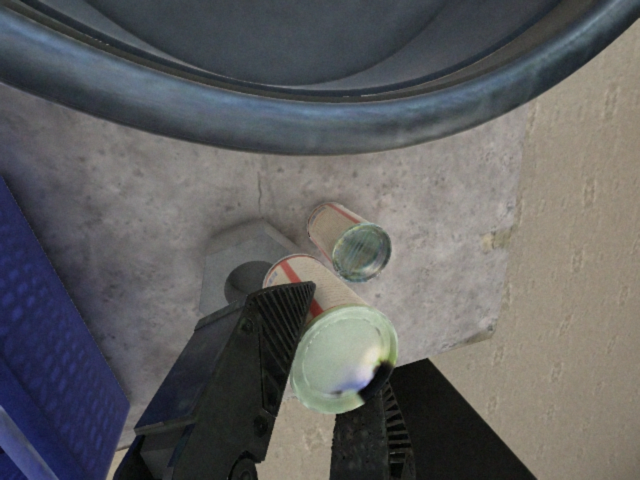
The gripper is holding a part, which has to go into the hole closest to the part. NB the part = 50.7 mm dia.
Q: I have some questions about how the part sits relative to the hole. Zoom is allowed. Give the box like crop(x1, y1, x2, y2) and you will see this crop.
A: crop(140, 90, 470, 420)
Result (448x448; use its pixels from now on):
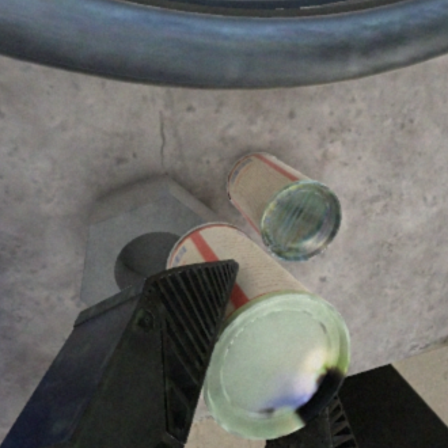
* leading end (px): (214, 268)
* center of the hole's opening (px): (157, 269)
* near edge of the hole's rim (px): (147, 233)
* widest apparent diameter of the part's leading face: 96 px
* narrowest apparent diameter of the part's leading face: 86 px
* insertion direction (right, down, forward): [-0.27, -0.31, 0.91]
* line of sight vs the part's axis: 25.7 deg
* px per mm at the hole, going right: 1.6
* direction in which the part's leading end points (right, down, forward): [-0.32, -0.20, 0.93]
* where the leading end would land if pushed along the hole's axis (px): (200, 235)
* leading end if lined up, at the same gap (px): (162, 309)

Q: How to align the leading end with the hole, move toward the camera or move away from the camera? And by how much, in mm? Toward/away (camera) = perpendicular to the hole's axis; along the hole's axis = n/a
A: 15 mm away

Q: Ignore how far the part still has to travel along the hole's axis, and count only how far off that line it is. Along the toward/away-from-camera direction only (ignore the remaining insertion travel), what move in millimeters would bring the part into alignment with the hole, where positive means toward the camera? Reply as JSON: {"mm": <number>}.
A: {"mm": -15}

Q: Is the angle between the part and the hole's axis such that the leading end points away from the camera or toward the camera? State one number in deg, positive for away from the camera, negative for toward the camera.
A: 5.8

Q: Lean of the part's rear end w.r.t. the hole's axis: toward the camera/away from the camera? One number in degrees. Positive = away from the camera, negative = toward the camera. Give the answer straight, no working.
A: -5.8

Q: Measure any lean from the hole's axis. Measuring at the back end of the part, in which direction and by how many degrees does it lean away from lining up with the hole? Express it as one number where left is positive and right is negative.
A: -3.9°

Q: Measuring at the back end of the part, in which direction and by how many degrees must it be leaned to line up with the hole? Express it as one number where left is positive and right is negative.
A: +3.9°
